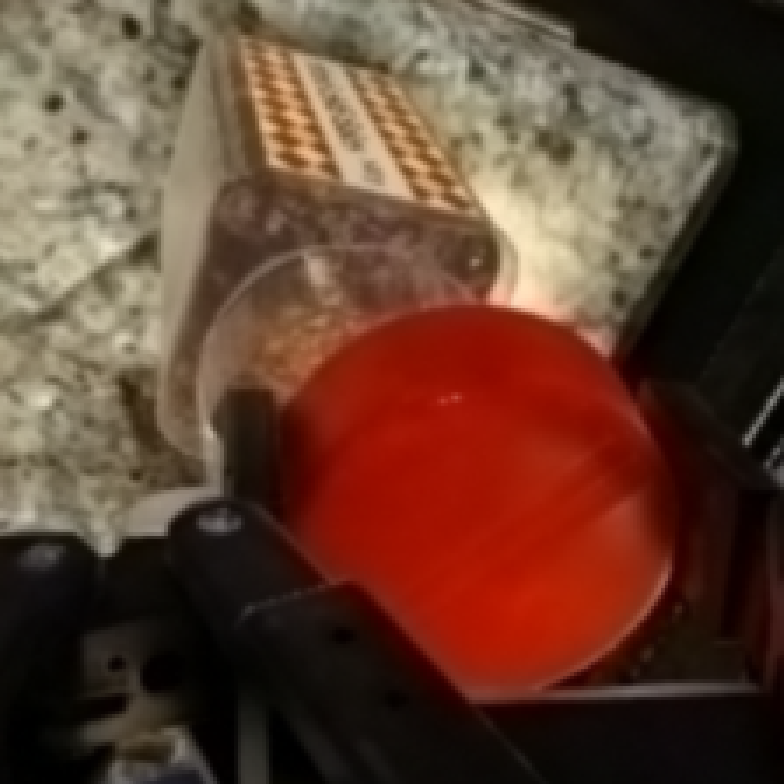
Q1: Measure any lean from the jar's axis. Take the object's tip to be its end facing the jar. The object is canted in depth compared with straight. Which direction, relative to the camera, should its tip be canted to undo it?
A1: Toward the camera
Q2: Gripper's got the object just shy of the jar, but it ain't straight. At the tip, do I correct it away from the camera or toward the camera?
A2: Toward
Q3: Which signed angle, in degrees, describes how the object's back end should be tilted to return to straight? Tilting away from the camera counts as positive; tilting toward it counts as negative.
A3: +2°
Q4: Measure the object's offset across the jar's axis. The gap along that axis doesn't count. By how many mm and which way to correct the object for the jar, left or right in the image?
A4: 11.8 mm left
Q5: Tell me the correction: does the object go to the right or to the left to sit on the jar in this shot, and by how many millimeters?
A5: To the left, 11.8 millimeters
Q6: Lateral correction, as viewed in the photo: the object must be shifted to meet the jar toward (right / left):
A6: Left
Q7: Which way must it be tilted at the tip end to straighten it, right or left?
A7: left
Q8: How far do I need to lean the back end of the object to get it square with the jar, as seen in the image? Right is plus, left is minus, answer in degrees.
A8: 3°
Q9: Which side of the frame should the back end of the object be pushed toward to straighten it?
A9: Right
